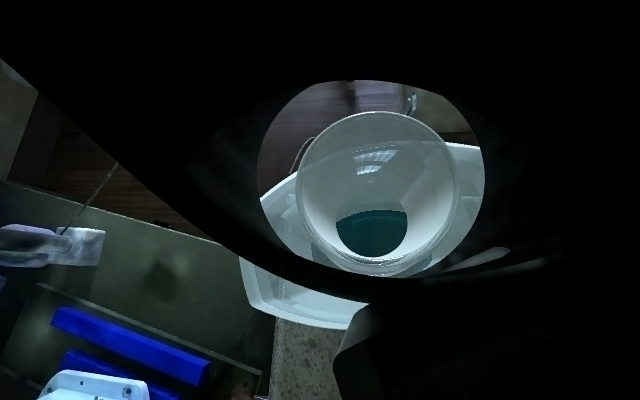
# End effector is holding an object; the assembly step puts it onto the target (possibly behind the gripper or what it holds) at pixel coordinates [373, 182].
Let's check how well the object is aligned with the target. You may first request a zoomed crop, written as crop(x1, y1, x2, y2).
crop(180, 0, 550, 370)
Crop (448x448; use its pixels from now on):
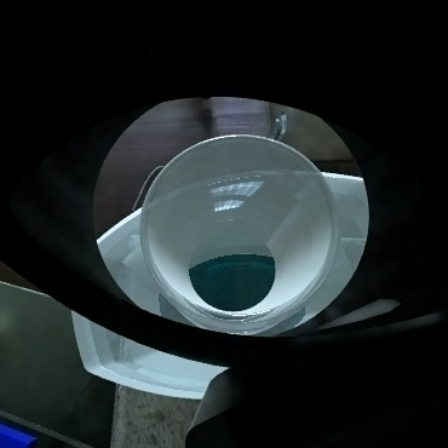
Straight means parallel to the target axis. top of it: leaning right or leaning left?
right
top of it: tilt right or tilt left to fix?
left
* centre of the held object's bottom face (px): (224, 200)
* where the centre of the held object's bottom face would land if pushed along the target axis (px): (224, 220)
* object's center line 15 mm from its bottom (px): (232, 144)
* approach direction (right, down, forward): [0.17, 0.25, 0.95]
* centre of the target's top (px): (234, 221)
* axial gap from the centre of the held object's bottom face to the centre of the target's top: 9.3 mm
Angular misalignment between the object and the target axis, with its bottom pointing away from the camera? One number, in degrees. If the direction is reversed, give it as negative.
-1
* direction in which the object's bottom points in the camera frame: [0.10, 0.26, 0.96]
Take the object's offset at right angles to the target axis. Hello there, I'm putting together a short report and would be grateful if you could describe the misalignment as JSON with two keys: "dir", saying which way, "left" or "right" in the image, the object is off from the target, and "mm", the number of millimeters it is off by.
{"dir": "left", "mm": 1.7}
